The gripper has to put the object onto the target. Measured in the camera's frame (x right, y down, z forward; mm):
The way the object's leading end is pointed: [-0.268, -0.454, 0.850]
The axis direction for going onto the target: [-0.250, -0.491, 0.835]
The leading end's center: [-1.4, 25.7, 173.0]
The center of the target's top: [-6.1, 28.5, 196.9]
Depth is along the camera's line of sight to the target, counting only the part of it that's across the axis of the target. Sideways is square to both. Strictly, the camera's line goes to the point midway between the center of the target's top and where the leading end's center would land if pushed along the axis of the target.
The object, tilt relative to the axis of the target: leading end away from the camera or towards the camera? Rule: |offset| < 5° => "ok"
ok
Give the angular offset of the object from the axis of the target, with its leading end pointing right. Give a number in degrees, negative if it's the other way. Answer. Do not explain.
-2
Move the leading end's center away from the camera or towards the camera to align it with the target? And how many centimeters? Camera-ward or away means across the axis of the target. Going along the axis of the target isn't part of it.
1.4 cm away
